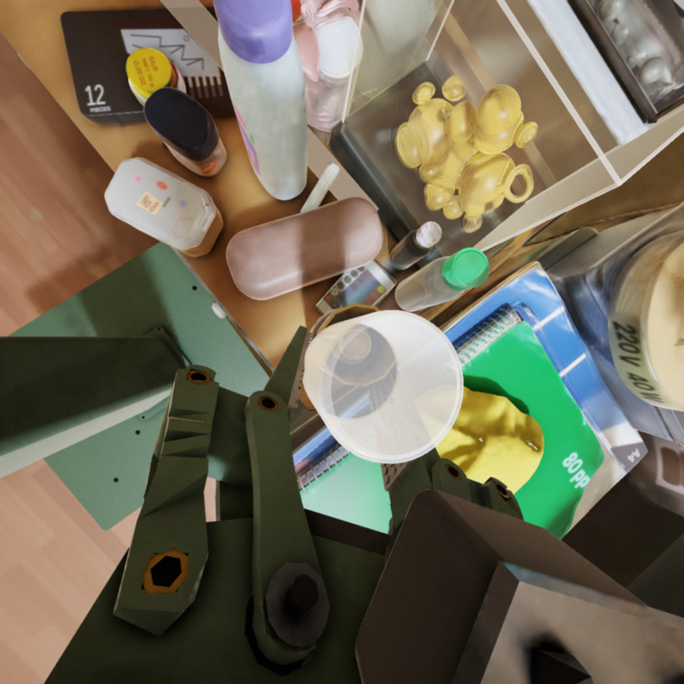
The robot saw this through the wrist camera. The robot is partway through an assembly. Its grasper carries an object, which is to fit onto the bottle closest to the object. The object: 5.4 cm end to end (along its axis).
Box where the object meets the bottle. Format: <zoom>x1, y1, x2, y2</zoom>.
<zoom>240, 270, 450, 480</zoom>
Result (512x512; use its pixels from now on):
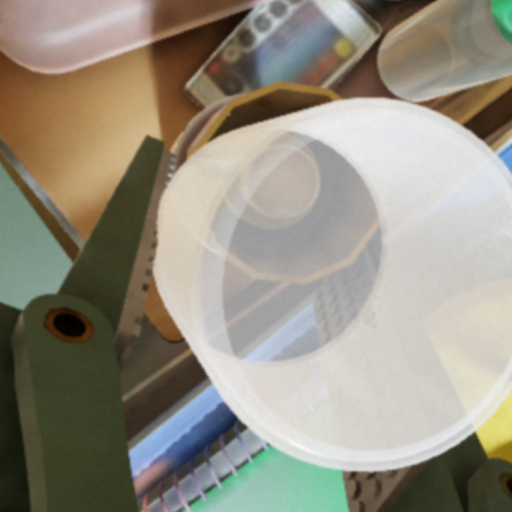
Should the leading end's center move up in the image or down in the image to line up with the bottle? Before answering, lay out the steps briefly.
Leading end at [272, 245], bottle at [291, 183]
Gap along the axis ≈ 4.5 mm
Pushed straight on, it lands at [269, 242]
Its miss has a component of 59.1 px down in the image
Scale that way ≈ 4.97 px/mm
Offset = 59.1 / 4.97 = 11.9 mm
Answer: Up
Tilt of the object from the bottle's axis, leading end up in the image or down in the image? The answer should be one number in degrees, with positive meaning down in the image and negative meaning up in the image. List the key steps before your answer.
Leading end at [272, 245]
50 mm back along its center line: [371, 282]
If it were straight, that would be at [338, 292]
The difference has a component of 9.1 px up in the image
At about 8.03 px/mm, that's 9.1 / 8.03 = 1.1 mm
Its back end leans asin(1.1 / 50) = 1° that way, so its leading end points down in the image
Answer: +1
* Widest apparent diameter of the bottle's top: 202 px
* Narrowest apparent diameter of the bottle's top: 195 px
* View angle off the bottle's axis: 11°
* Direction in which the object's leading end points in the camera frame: [-0.21, 0.00, 0.98]
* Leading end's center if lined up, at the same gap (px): [296, 184]
